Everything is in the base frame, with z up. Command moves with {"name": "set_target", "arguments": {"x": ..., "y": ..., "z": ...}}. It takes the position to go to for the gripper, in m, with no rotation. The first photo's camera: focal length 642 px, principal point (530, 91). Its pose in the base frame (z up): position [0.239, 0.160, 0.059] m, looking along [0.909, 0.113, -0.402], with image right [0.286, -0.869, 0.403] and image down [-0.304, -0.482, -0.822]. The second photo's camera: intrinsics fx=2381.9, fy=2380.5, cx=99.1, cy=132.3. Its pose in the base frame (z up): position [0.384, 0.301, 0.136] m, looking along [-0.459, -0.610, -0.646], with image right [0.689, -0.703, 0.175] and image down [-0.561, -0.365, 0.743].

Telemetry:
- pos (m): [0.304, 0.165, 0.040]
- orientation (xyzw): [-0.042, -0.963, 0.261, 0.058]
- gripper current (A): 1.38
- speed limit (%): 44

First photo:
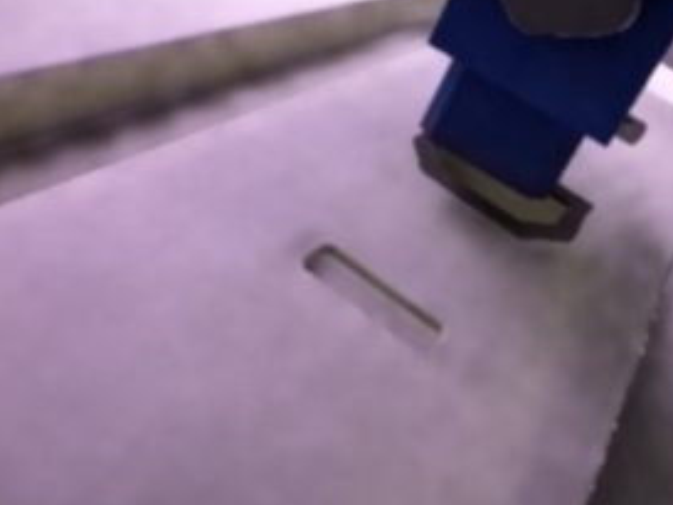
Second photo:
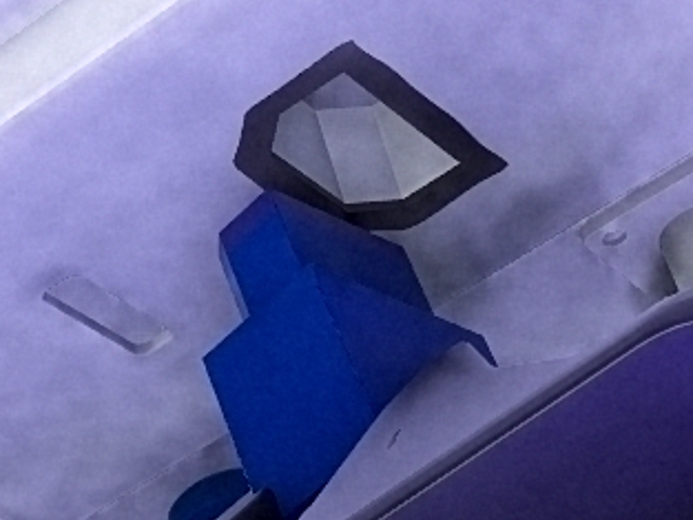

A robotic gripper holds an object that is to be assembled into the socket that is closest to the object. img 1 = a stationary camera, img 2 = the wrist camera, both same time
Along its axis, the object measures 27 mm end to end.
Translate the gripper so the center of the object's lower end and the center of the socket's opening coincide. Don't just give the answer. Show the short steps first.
Now at [0.304, 0.165, 0.040]
Move by [0.007, -0.002, -0.006]
x: 0.304 + 0.007 = 0.311
y: 0.165 - 0.002 = 0.163
z: 0.040 - 0.006 = 0.034
So: {"name": "set_target", "arguments": {"x": 0.311, "y": 0.163, "z": 0.034}}
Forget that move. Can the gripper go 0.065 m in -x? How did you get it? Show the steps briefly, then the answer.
Now at [0.304, 0.165, 0.040]
Move by [-0.065, 0.000, 0.000]
x: 0.304 - 0.065 = 0.239
y: 0.165 + 0.000 = 0.165
z: 0.040 + 0.000 = 0.040
So: {"name": "set_target", "arguments": {"x": 0.239, "y": 0.165, "z": 0.040}}
